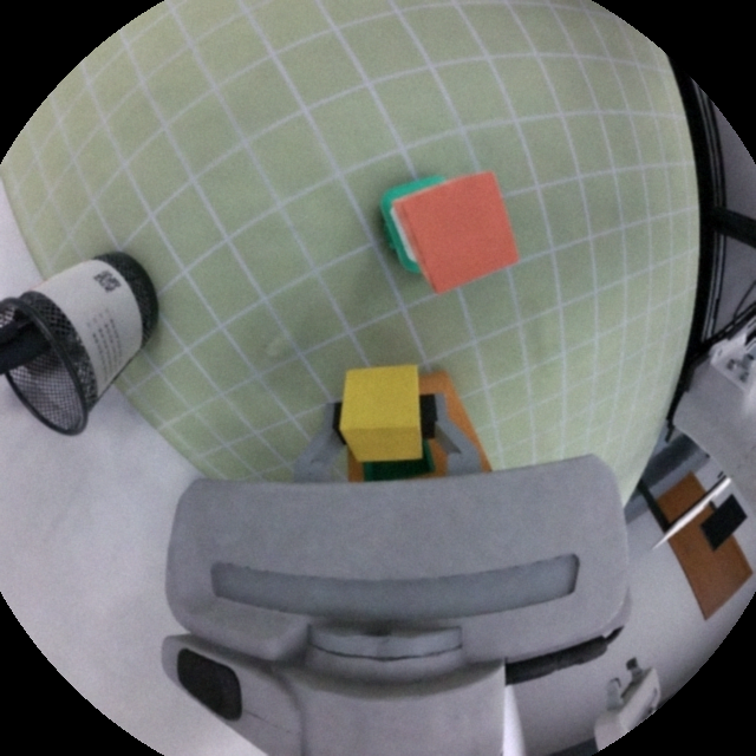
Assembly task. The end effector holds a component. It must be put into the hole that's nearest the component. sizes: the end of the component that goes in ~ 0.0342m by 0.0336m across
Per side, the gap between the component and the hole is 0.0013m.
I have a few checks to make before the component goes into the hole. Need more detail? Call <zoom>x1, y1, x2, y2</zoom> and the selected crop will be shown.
<zoom>290, 370, 480, 560</zoom>
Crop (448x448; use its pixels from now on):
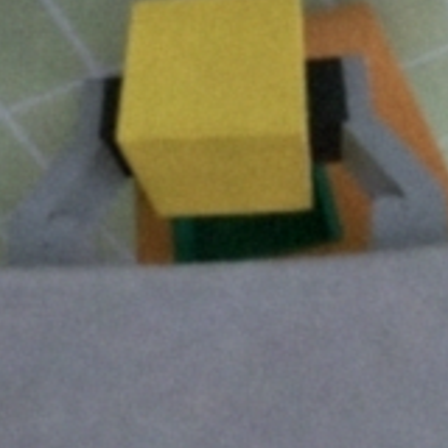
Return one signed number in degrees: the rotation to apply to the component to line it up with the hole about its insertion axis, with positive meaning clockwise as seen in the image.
-9.7
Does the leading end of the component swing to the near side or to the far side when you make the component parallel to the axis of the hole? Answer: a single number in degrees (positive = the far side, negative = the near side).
-16.2
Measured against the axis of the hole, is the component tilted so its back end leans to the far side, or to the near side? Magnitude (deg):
16.2° to the near side
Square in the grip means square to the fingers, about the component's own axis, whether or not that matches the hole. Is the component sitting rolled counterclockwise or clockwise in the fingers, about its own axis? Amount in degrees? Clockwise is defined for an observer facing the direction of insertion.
1.5° clockwise
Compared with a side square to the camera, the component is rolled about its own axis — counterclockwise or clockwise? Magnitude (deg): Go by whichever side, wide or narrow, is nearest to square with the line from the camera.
12.6° clockwise
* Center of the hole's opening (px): (248, 196)
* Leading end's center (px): (234, 147)
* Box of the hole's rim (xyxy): [172, 129, 338, 270]
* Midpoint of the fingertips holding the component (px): (226, 77)
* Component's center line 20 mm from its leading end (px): (223, 102)
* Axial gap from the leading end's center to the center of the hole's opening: 18 mm
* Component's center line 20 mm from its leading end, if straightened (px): (216, 83)
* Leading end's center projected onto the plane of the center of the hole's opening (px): (248, 196)
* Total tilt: 16.2°
